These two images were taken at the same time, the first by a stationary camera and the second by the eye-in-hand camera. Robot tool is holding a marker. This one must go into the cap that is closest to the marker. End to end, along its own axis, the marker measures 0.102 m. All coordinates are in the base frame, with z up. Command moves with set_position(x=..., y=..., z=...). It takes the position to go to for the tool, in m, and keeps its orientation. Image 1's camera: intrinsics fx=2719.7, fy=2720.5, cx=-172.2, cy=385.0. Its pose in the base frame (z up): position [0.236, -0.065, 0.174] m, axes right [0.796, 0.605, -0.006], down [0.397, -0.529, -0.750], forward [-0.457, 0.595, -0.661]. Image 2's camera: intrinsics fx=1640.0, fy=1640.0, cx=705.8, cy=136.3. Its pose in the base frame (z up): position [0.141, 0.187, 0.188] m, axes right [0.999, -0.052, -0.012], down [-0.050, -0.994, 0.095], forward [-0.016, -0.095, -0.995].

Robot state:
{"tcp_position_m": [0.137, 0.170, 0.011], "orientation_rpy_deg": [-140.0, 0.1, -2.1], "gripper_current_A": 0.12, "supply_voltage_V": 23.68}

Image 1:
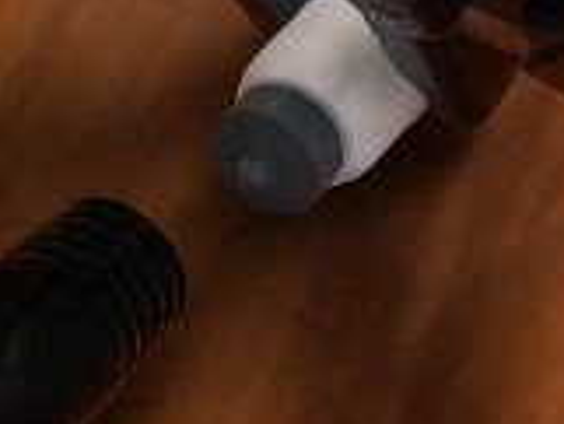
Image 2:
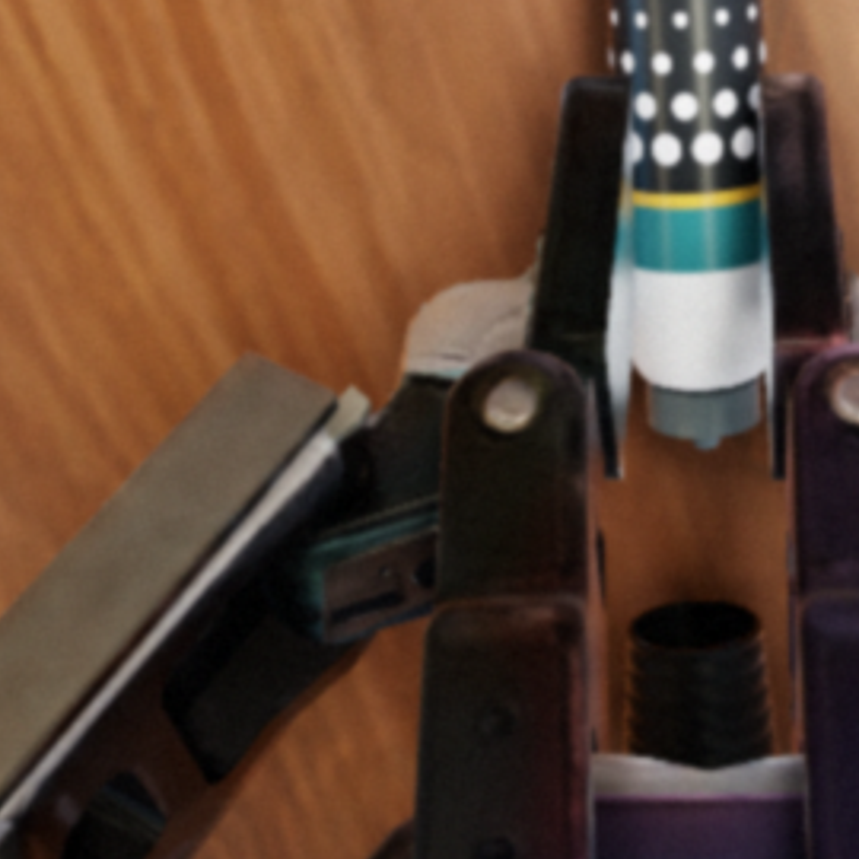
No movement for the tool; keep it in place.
set_position(x=0.137, y=0.170, z=0.011)

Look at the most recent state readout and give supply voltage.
23.68 V
